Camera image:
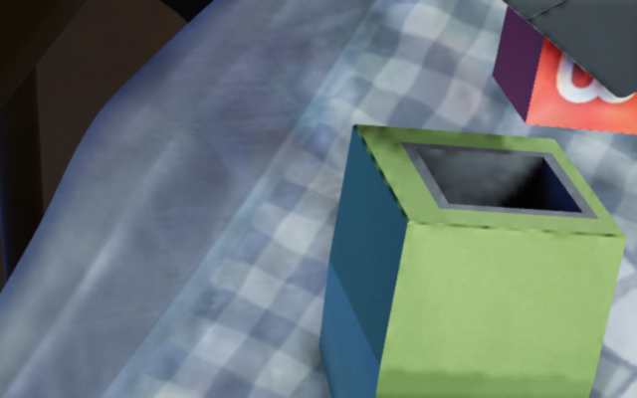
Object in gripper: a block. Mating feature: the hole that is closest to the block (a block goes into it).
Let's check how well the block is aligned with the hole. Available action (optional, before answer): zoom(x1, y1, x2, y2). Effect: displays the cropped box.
zoom(317, 0, 637, 320)
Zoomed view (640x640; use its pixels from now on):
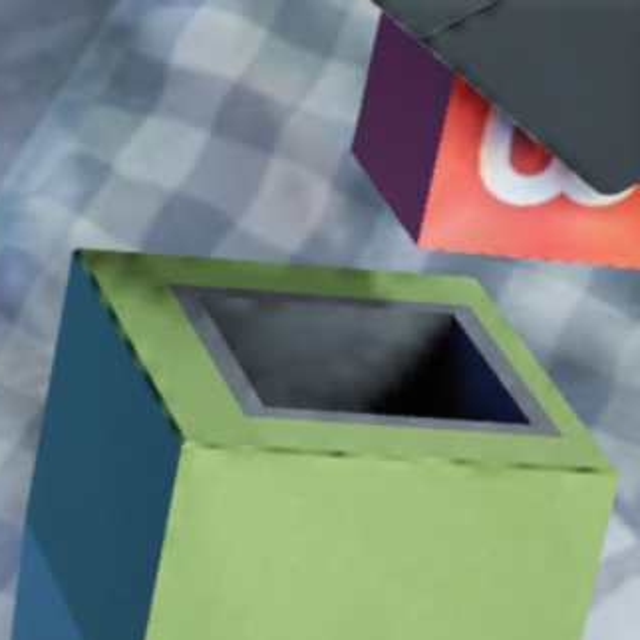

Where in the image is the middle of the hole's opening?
(361, 358)

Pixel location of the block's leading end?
(504, 210)

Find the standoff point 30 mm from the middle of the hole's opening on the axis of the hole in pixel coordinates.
(409, 122)

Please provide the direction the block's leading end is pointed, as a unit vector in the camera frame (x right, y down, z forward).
[-0.17, 0.91, 0.38]

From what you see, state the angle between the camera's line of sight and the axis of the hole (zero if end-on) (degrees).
69 degrees

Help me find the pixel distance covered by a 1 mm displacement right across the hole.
8.5

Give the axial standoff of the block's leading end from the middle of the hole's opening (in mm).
21.4 mm

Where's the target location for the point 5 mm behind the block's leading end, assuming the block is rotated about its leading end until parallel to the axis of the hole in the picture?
(513, 170)

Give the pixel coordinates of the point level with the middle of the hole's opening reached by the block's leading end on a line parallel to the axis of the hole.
(468, 378)

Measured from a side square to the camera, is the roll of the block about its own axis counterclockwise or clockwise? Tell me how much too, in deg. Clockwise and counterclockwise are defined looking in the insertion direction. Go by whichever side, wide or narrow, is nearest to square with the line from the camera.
counterclockwise, 21 degrees
